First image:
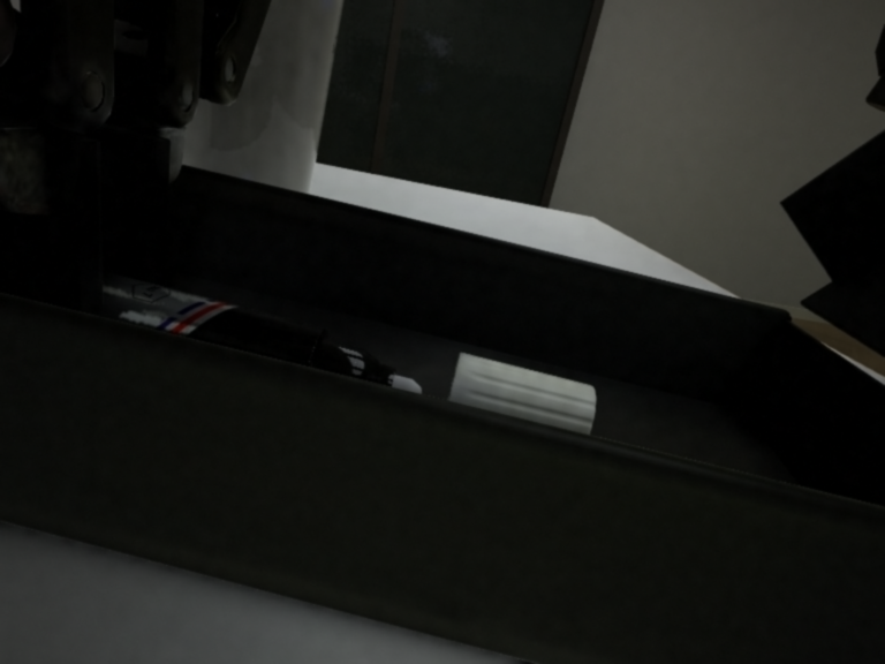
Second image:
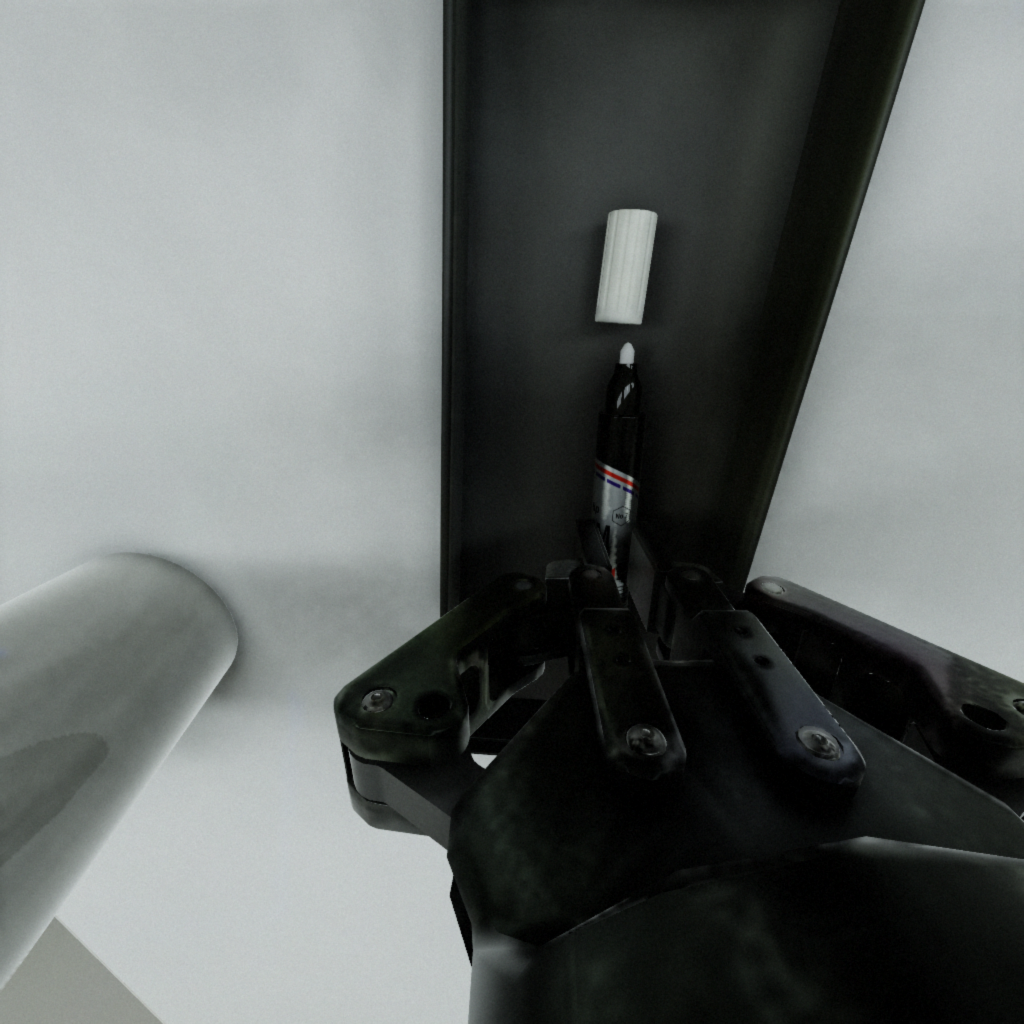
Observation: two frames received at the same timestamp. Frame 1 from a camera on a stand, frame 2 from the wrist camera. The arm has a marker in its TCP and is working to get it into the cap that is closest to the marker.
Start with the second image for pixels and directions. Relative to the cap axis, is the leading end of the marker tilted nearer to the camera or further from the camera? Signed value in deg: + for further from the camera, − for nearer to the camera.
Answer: 1
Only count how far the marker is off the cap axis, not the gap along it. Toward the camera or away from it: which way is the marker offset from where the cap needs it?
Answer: Away
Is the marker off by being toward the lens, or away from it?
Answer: Away from the lens, 1.9 mm.
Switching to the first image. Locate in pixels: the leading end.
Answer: (422, 392)
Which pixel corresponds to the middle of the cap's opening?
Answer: (451, 384)
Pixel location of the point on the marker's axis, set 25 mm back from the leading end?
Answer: (297, 361)
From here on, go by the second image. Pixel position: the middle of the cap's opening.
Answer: (617, 322)
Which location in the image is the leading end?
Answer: (628, 342)
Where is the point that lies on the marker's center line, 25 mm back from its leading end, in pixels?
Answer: (621, 424)
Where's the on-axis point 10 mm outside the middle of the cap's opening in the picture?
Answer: (612, 358)
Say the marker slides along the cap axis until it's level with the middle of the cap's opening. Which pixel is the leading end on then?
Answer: (630, 323)
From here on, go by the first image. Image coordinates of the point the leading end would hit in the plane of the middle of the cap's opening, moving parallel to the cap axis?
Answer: (448, 399)
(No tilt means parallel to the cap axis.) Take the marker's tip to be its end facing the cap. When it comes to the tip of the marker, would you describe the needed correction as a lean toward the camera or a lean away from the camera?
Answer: Toward
